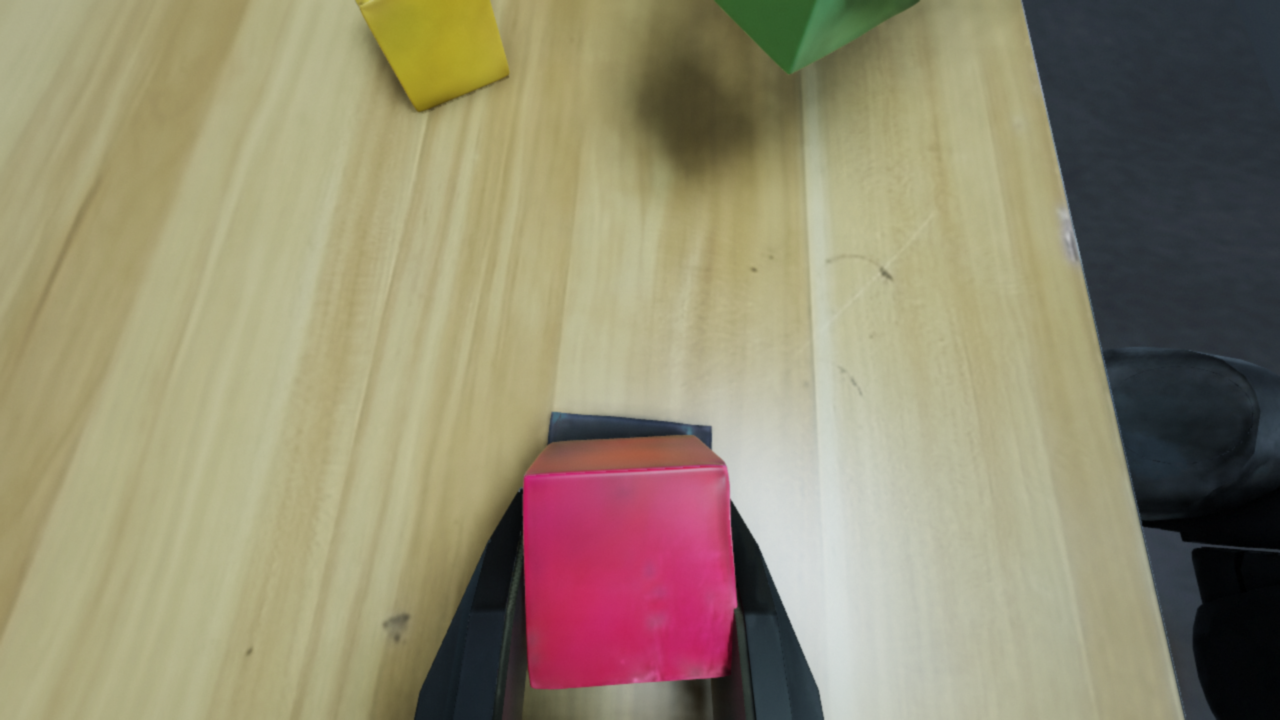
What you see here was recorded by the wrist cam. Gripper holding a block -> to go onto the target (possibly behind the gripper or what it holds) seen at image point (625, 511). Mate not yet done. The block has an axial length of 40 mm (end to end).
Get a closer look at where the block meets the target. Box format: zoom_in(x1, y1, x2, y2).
zoom_in(450, 280, 820, 650)
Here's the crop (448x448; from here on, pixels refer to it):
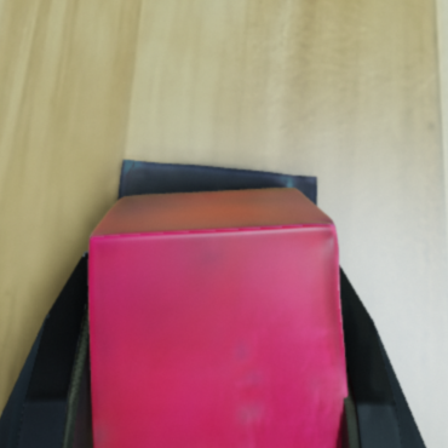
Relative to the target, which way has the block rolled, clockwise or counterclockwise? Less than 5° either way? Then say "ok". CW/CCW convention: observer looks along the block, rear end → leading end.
Counterclockwise
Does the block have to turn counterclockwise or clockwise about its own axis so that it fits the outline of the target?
Clockwise
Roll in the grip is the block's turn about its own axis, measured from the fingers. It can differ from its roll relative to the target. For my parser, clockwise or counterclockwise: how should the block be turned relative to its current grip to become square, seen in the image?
clockwise
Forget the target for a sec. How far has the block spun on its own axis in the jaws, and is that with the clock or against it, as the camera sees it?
6 degrees against the clock
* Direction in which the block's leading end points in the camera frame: [-0.06, 0.04, 1.00]
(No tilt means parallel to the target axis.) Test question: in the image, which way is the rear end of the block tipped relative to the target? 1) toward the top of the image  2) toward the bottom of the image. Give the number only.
2
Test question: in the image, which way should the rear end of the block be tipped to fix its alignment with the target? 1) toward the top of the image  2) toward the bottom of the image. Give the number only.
1
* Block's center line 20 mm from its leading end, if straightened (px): (212, 283)
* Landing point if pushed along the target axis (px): (214, 279)
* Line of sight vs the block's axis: 16°
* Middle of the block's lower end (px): (213, 280)
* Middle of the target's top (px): (212, 279)
